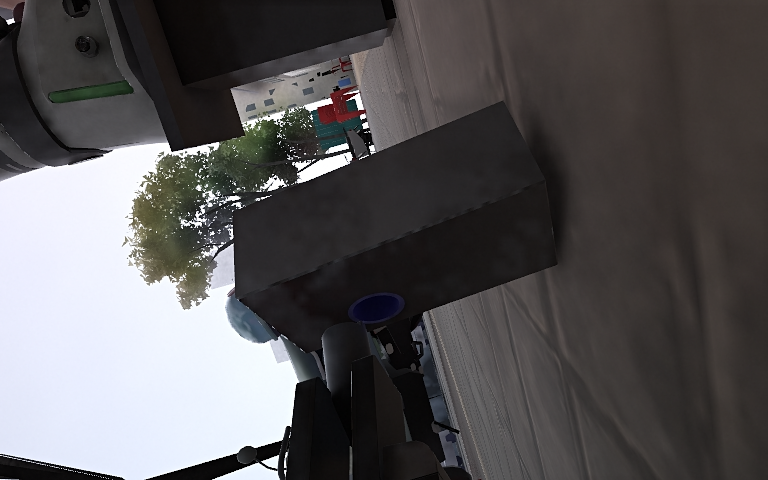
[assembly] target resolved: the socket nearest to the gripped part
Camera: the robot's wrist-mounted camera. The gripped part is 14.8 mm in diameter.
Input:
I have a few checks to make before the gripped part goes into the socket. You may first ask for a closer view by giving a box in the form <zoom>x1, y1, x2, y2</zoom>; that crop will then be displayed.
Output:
<zoom>250, 250, 430, 430</zoom>
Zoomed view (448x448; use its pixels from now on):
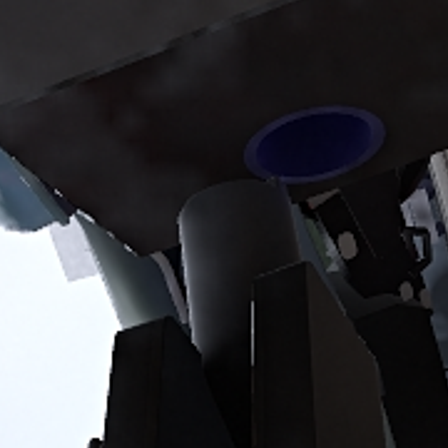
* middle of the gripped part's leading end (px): [234, 197]
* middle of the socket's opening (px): [314, 146]
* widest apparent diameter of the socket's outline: 120 px
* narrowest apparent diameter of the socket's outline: 60 px
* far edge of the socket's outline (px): [318, 174]
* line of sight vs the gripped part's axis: 61.9 degrees
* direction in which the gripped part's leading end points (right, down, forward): [-0.18, -0.78, 0.60]
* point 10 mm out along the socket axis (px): [329, 211]
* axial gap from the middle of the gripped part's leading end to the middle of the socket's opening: 7 mm
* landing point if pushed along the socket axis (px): [225, 148]
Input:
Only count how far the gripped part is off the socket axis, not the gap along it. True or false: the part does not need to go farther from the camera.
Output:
False
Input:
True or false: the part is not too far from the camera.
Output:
True
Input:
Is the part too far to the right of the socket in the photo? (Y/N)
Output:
N
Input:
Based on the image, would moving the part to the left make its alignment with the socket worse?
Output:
Yes
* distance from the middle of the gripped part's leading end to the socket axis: 12 mm
